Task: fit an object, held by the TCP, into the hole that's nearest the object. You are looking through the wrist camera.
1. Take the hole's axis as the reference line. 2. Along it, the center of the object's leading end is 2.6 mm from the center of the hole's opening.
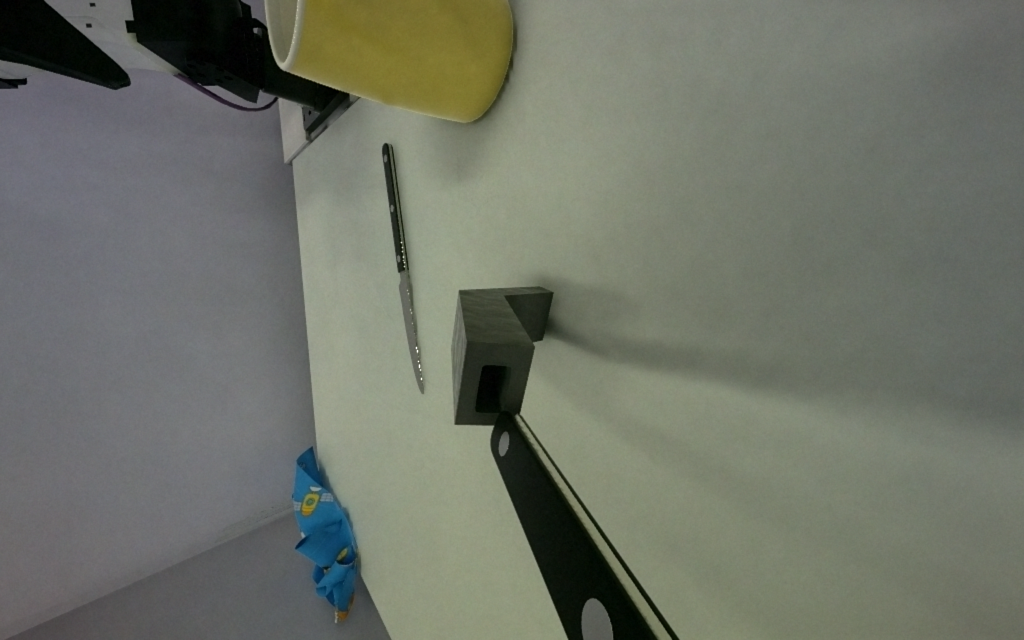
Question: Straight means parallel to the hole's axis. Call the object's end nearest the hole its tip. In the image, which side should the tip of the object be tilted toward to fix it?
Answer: Right

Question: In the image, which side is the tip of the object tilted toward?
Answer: Left

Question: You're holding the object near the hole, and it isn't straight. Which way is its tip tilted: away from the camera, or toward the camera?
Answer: away

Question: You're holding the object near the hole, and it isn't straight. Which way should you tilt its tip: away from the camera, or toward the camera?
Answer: toward

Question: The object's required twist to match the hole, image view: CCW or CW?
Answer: CCW

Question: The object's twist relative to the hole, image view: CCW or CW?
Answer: CW

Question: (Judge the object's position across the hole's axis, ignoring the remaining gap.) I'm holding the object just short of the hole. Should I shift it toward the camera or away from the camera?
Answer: I should shift it toward the camera.

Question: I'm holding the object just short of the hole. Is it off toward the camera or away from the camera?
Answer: It's off away from the camera.
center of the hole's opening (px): (493, 390)
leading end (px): (501, 424)
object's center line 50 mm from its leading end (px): (581, 571)
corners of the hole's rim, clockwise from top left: (482, 364), (512, 366), (503, 413), (474, 412)
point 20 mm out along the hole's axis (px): (504, 435)
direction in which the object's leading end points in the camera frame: [-0.29, -0.16, 0.94]
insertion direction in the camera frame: [-0.20, -0.35, 0.92]
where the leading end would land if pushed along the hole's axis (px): (500, 418)
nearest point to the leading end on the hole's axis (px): (494, 394)
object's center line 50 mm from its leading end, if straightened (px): (552, 622)
